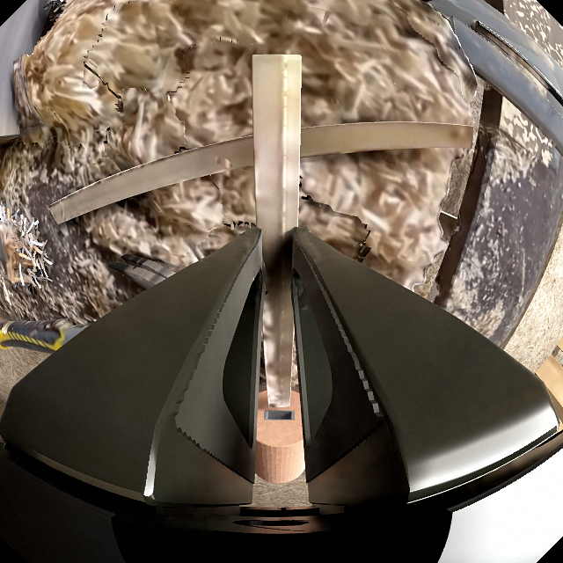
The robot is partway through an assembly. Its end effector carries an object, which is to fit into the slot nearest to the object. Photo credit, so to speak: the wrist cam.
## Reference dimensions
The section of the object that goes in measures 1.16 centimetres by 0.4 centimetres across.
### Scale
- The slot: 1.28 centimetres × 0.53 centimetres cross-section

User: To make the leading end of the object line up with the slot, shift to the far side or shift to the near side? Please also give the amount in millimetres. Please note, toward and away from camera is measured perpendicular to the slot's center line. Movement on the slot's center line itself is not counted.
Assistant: Near side, 1.7 mm
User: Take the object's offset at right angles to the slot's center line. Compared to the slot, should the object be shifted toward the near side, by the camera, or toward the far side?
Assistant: Toward the near side, 1.7 mm.
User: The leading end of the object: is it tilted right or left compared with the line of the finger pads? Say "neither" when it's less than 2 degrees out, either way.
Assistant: neither
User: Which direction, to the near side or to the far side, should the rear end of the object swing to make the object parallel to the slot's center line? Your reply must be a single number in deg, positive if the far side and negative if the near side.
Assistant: 0
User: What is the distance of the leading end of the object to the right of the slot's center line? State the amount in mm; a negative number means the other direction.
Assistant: -0.2
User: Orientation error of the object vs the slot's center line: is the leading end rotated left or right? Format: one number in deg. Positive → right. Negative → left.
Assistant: 1
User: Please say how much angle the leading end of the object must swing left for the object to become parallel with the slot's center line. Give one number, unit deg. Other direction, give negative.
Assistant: 1
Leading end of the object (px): (279,404)
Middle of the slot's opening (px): (279,415)
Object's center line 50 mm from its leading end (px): (277,324)
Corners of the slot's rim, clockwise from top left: (266,410), (291,411), (291,419), (266,419)
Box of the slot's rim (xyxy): [266, 410, 291, 419]
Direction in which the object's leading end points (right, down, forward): [0.00, 0.90, 0.44]
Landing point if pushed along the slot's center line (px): (278,412)
